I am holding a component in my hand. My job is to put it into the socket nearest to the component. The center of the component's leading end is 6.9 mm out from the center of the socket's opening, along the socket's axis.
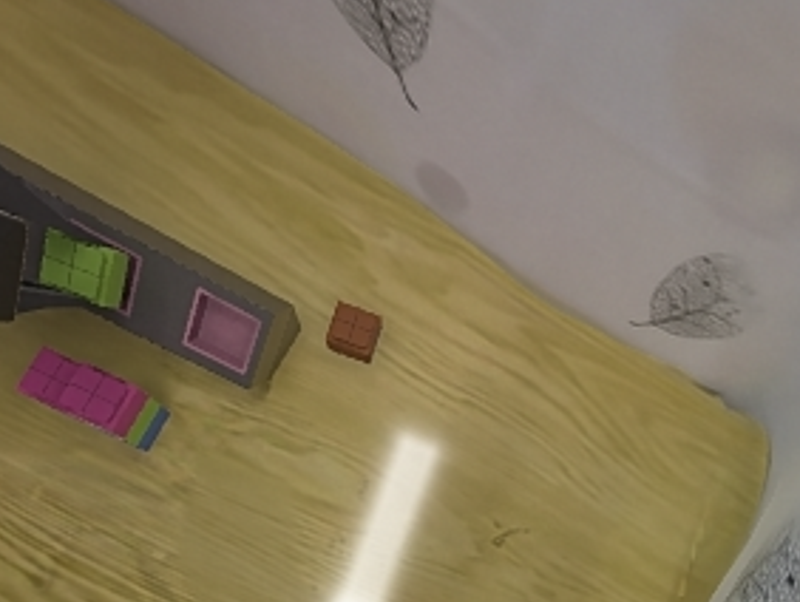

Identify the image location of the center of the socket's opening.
[100, 269]
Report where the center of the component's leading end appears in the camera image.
[93, 270]
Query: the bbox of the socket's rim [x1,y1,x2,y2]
[64, 224, 138, 312]
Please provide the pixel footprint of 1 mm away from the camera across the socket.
1.6
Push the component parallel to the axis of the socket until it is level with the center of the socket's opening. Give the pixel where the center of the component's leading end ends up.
[100, 268]
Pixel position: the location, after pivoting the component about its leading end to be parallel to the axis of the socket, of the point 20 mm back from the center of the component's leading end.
[71, 274]
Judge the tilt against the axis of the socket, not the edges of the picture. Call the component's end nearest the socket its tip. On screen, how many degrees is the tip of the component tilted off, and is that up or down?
9°, down
